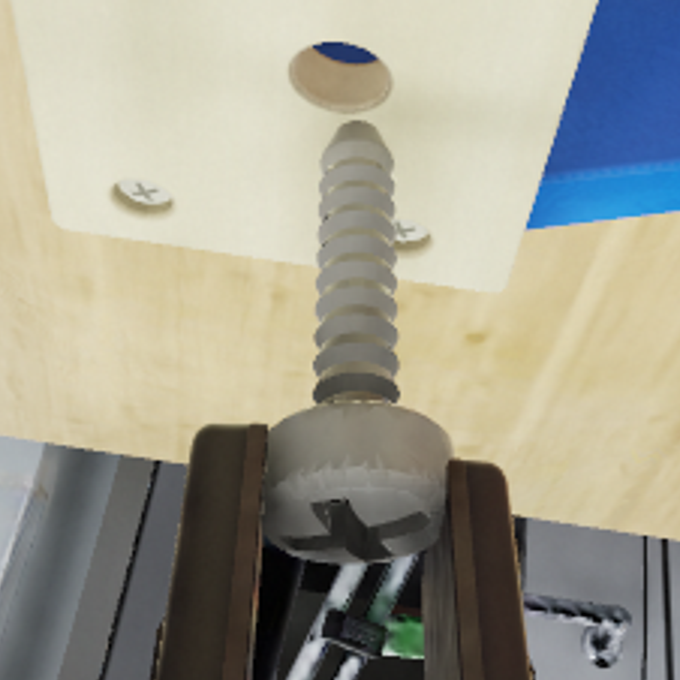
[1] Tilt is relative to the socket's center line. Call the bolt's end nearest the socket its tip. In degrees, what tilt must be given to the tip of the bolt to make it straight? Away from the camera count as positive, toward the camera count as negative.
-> -2°
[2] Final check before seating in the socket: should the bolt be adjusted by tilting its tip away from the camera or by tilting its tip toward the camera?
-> It should be adjusted by tilting its tip 2° toward the camera.
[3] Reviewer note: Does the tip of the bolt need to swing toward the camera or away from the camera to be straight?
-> The tip needs to swing 2° toward the camera.
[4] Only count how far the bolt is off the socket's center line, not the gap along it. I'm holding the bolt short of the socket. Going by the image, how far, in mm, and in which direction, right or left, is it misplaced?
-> 3.3 mm, right
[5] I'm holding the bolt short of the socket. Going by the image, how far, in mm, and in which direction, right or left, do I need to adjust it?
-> 3.3 mm, left
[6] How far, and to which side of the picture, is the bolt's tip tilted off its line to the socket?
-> 7° to the left
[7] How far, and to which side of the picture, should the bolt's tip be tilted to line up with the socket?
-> 7° to the right
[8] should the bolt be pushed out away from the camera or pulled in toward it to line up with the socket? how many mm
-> pulled in toward the camera, 3.9 mm
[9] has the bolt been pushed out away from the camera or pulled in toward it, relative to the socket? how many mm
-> pushed out away from the camera, 3.9 mm
